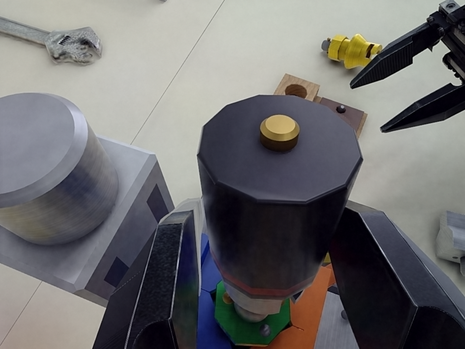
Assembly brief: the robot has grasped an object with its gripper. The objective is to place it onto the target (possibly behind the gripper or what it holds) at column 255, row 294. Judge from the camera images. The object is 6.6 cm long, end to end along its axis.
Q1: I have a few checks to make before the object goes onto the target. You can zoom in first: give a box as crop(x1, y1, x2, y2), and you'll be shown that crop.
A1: crop(180, 160, 350, 330)
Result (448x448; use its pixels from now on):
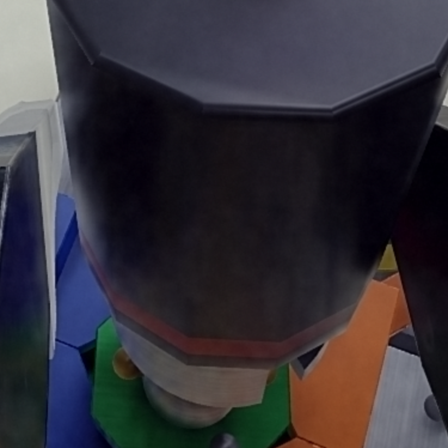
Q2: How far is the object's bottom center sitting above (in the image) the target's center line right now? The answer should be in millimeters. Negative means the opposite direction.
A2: 6.9
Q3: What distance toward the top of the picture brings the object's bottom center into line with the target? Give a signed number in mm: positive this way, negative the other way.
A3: -6.9
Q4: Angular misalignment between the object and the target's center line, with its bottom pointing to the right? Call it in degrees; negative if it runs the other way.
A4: 1.4
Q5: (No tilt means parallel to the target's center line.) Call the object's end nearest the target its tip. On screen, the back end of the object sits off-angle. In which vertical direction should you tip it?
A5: Down
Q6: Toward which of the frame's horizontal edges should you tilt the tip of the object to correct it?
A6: Toward the top edge
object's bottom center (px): (221, 292)
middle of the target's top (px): (198, 355)
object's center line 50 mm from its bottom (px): (248, 43)
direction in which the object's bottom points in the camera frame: [0.02, 0.67, 0.74]
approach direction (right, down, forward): [0.00, 0.49, 0.87]
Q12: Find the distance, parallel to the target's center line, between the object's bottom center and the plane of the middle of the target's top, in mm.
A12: Hard to tell when looking along the axis: probably 4 to 17 mm. A side view would settle it.
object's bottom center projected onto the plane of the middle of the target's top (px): (216, 304)
